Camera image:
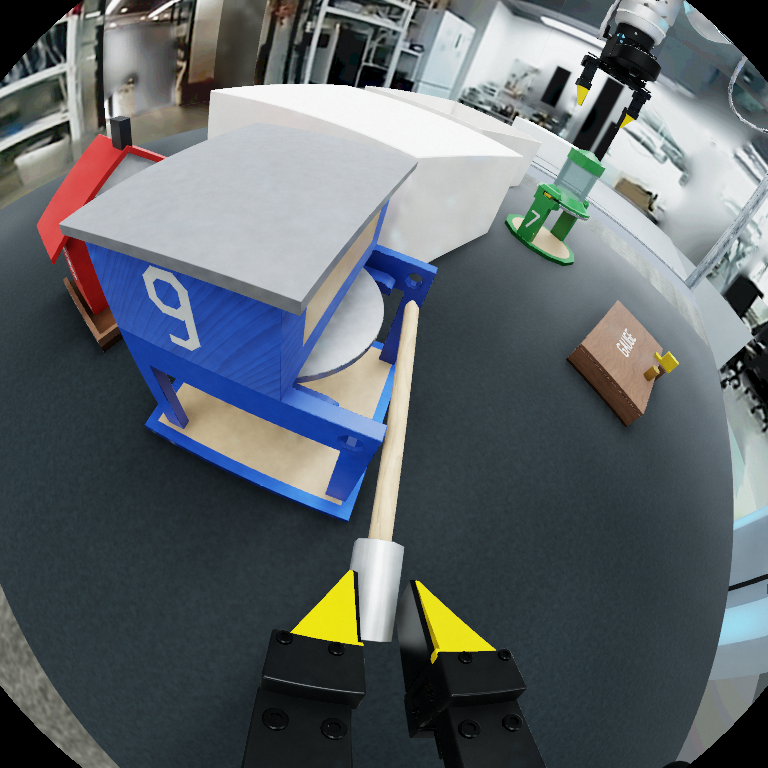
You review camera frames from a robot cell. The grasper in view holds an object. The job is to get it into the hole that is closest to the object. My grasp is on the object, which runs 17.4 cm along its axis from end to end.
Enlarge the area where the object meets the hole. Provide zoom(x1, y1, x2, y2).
zoom(380, 250, 480, 350)
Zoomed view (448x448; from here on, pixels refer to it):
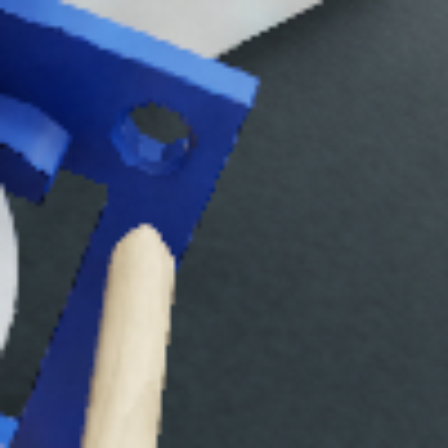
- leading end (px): (145,235)
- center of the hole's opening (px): (154,138)
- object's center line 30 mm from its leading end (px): (126,384)
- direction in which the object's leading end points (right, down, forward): [0.14, -0.77, 0.62]
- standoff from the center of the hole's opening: 19.0 mm
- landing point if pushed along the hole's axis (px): (173,158)

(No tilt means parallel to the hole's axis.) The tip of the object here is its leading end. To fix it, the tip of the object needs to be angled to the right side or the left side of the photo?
It needs to be angled to the right side.

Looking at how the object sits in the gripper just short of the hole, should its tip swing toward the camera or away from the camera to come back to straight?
Its tip should swing 3° toward the camera.

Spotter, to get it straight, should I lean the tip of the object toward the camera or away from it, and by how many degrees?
Toward the camera, 3°

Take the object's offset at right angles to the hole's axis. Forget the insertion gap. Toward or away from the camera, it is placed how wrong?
Too far away from the camera

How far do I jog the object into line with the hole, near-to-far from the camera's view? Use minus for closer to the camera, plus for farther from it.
-2.2 mm

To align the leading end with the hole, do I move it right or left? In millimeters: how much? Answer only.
left, 3.7 mm

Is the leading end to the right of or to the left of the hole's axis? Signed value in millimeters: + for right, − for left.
3.7
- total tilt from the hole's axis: 8°
